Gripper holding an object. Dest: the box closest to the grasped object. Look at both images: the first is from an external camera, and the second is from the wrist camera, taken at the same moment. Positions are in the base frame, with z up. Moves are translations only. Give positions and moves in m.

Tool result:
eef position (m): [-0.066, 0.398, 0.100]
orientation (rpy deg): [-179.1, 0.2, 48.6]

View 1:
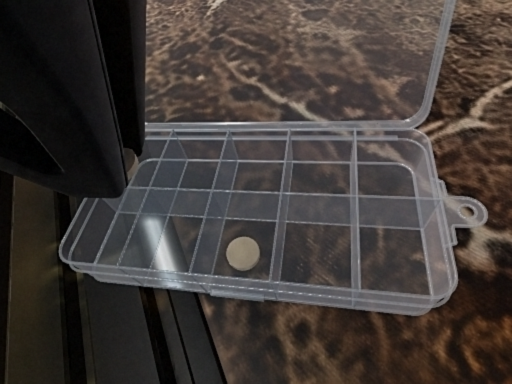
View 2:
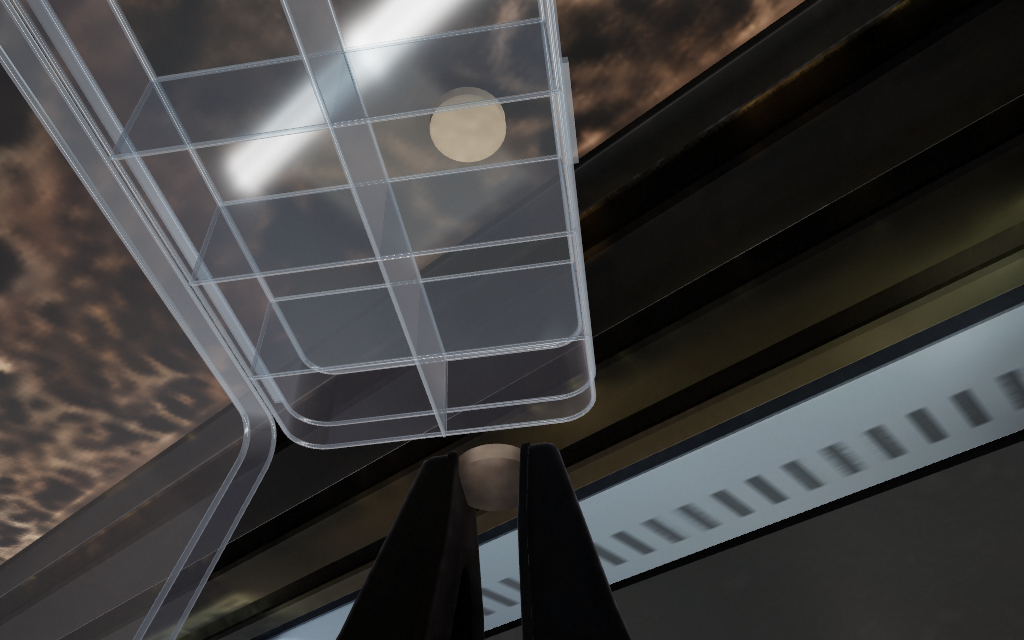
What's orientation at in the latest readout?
[-179.1, 0.2, 48.6]
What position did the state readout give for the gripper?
[-0.066, 0.398, 0.100]
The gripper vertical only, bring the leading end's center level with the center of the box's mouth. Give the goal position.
[-0.066, 0.398, 0.069]
